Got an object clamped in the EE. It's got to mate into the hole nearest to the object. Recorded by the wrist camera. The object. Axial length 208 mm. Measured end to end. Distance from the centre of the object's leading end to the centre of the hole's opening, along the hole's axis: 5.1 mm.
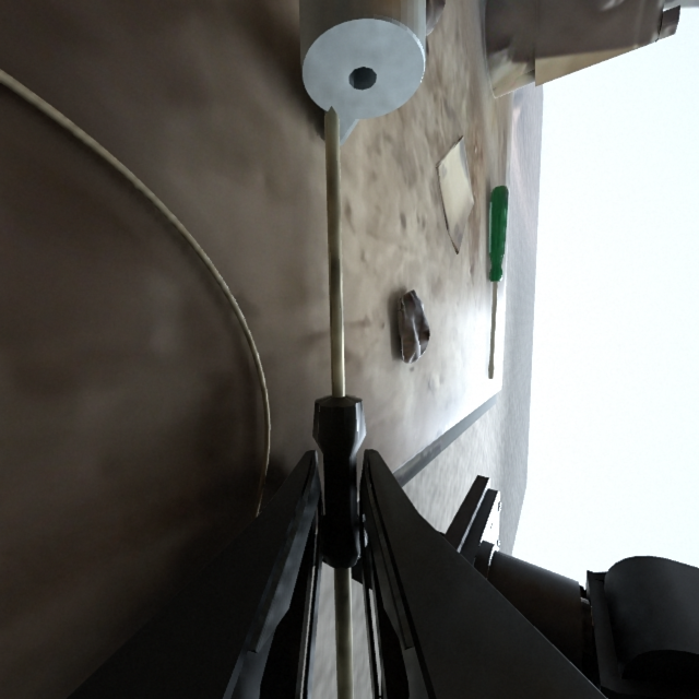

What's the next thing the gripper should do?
Shift the object 8.2 mm to the right and 1.7 mm nearer to the camera. Then guide it straight in.

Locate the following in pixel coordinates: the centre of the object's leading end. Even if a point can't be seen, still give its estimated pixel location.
[331, 105]

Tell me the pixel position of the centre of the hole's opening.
[362, 78]

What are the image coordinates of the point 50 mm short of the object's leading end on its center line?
[335, 296]

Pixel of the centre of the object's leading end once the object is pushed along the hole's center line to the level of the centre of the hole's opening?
[331, 84]

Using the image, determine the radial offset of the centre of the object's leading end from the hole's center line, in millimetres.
8.4 mm
